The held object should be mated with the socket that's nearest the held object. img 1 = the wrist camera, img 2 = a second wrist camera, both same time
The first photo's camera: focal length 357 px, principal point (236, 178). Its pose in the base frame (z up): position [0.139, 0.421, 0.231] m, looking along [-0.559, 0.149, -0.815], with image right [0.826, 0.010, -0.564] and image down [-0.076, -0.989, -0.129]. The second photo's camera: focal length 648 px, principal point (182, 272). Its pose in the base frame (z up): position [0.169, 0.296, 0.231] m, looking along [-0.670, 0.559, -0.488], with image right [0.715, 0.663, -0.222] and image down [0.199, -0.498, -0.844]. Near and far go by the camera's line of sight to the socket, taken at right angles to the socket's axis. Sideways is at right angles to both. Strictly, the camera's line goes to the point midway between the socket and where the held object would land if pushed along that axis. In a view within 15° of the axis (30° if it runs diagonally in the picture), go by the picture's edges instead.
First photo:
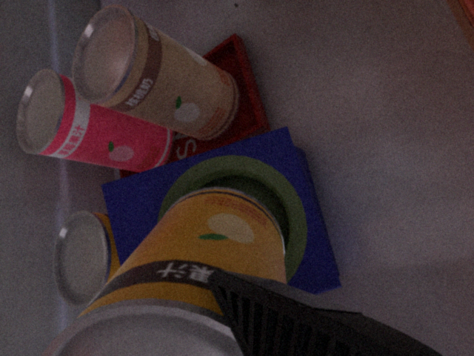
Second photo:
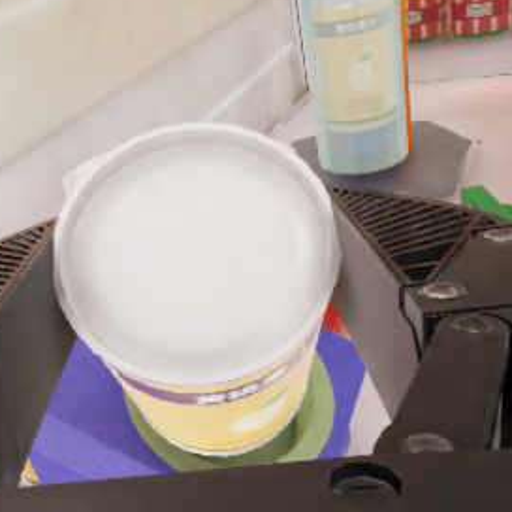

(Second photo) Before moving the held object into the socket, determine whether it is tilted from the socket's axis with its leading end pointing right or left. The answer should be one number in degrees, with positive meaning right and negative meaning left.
8

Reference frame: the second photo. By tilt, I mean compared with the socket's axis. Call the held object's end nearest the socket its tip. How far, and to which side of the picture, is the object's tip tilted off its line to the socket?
8° to the right

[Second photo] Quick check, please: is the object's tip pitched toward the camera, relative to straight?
No

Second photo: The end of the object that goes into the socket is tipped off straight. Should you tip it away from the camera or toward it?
toward

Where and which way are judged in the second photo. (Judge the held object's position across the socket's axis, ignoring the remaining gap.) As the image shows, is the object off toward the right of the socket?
No

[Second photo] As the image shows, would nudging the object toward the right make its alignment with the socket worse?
No

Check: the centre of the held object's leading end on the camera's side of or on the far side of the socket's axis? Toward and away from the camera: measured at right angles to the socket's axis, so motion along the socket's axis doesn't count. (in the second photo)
Camera's side

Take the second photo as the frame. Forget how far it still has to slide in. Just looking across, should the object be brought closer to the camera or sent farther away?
farther away
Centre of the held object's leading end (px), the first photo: (219, 249)
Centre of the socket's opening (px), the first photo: (230, 229)
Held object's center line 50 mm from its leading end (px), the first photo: (199, 312)
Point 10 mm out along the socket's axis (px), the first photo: (229, 229)
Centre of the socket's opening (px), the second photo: (230, 383)
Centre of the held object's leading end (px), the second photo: (218, 364)
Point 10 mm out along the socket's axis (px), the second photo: (236, 369)
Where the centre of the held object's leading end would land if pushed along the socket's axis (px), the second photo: (206, 392)
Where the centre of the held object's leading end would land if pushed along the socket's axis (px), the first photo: (223, 247)
